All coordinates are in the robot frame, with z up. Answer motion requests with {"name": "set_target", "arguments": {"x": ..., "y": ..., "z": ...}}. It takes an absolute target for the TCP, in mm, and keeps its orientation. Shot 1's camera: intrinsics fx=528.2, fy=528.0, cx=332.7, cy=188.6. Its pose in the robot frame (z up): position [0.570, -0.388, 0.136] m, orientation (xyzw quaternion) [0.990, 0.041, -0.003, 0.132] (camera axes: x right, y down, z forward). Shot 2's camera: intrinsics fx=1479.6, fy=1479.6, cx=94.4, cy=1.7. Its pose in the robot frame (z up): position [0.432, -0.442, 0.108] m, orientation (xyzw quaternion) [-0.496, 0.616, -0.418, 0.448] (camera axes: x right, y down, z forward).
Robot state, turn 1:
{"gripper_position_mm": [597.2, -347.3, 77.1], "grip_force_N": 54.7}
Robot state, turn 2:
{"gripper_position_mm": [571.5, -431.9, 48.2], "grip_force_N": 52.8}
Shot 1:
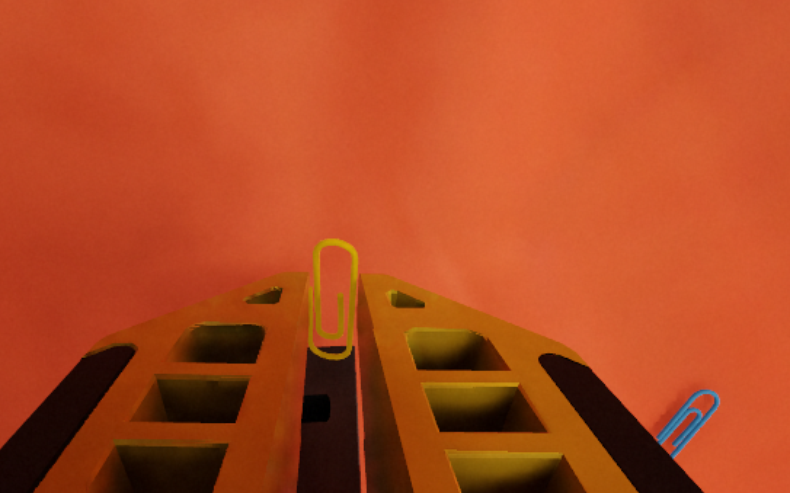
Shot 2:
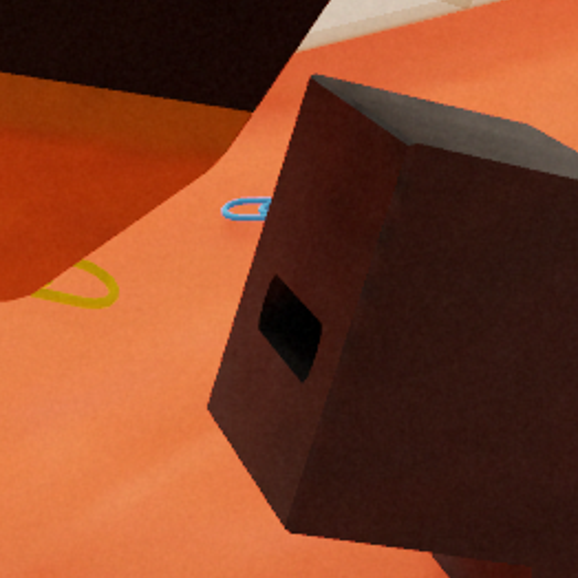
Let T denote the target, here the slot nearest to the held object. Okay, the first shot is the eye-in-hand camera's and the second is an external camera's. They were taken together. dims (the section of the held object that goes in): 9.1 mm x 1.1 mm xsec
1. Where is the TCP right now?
[571.5, -431.9, 48.2]

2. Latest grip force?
52.8 N

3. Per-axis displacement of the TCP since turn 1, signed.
[-25.7, -84.6, -28.9]

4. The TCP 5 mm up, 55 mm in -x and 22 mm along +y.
{"name": "set_target", "arguments": {"x": 516.5, "y": -409.9, "z": 53.2}}

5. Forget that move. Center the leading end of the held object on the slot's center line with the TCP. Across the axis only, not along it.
{"name": "set_target", "arguments": {"x": 563.9, "y": -433.9, "z": 50.3}}
